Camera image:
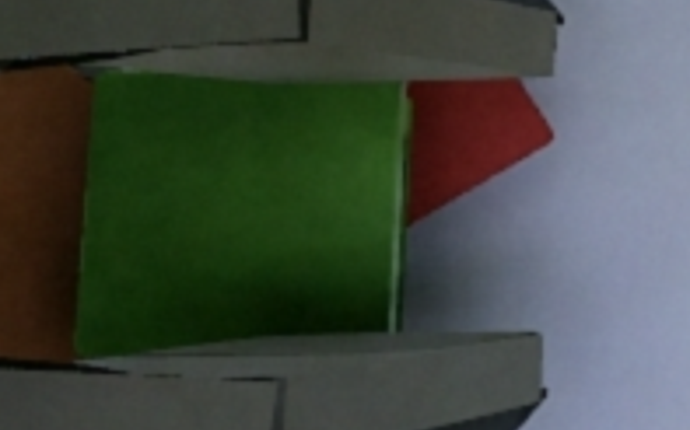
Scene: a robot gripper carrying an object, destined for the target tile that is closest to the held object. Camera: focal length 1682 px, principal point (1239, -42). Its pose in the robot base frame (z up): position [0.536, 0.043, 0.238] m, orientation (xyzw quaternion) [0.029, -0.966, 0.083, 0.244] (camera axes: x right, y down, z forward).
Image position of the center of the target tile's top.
(264, 221)
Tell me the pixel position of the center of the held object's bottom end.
(252, 209)
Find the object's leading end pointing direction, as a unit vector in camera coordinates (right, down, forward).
[-0.25, 0.14, 0.96]
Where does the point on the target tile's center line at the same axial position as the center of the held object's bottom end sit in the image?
(261, 220)
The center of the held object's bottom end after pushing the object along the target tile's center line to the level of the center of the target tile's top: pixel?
(256, 211)
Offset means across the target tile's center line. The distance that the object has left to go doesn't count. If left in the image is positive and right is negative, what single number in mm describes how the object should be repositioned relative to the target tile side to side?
-0.8 mm
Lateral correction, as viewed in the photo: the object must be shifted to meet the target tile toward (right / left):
Right
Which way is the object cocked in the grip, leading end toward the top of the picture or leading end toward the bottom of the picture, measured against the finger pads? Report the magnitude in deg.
0.1° down
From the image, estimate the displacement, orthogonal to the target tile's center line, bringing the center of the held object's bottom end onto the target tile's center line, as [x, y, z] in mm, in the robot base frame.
[-0.8, 1.0, 0.0]
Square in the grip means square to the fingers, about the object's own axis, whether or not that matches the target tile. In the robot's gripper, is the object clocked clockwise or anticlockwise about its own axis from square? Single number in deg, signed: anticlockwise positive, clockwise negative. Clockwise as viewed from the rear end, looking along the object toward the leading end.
0.1
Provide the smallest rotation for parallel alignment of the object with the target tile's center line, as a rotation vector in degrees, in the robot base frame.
[1, -14, 0]
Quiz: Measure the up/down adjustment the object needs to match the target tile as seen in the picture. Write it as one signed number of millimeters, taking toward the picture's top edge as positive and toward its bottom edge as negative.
-1.0 mm
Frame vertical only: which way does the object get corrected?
Toward the bottom
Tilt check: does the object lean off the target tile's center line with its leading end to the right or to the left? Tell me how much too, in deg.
13.7° right
